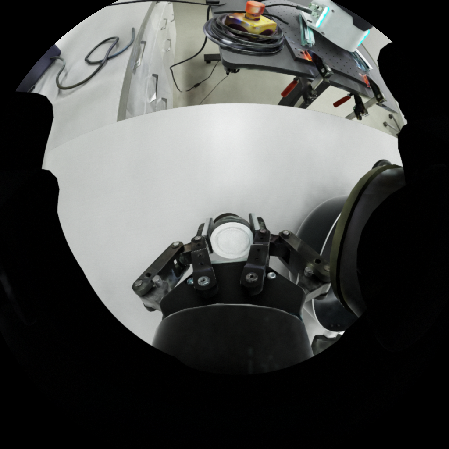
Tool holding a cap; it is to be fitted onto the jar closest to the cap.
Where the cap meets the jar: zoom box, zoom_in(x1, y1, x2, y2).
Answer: zoom_in(170, 180, 270, 280)
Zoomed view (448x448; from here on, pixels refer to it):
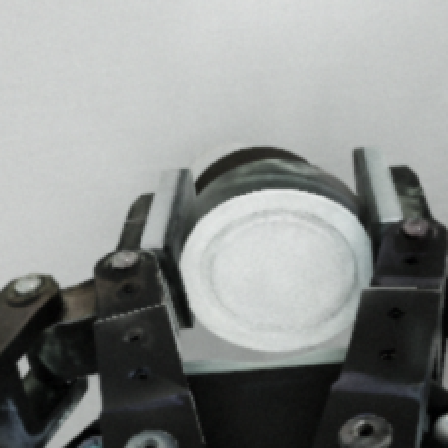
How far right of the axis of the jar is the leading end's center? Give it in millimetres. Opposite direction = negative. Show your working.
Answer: Leading end at (276, 242), jar at (261, 227)
Gap along the axis ≈ 25.7 mm
Pushed straight on, it lands at (262, 228)
Its miss has a component of 0.6 px right
Scale that way ≈ 3.99 px/mm
Offset = 0.6 / 3.99 = 0.2 mm
Answer: +0.2
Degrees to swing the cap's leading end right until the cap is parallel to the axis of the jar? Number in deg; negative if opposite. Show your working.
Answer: Leading end at (276, 242)
10 mm back along its center line: (277, 269)
If it were straight, that would be at (283, 249)
The difference has a component of 4.4 px left
At about 4.85 px/mm, that's 4.4 / 4.85 = 0.9 mm
Its back end leans asin(0.9 / 10) = 5° that way, so its leading end points right
Answer: -5
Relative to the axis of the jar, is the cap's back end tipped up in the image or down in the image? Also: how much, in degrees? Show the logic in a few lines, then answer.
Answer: Leading end at (276, 242)
10 mm back along its center line: (277, 269)
If it were straight, that would be at (283, 249)
The difference has a component of 21.1 px down in the image
At about 4.83 px/mm, that's 21.1 / 4.83 = 4.4 mm
Its back end leans asin(4.4 / 10) = 26° that way, so its leading end points up in the image
Answer: down, 26 degrees
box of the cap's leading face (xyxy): [182, 159, 368, 314]
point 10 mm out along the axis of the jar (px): (266, 232)
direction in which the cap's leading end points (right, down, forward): [0.01, -0.51, 0.86]
